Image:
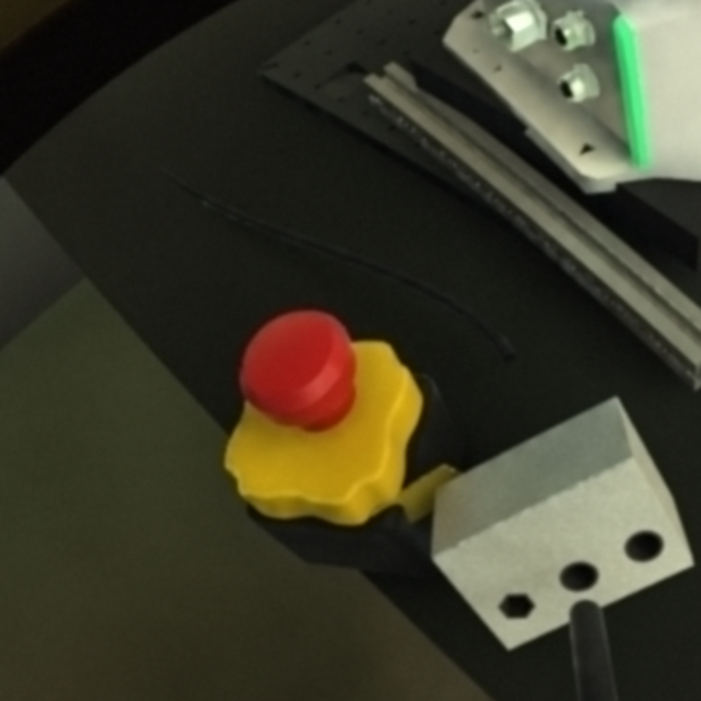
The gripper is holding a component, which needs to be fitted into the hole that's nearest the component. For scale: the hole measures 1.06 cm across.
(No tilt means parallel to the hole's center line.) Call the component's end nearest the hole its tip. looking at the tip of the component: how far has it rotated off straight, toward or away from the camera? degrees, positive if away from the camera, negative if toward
+7°

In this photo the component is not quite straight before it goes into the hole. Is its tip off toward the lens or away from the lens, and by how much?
Away from the lens, 7°

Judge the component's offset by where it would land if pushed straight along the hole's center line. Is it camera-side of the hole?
Yes.

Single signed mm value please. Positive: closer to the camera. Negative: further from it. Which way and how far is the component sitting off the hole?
3.8
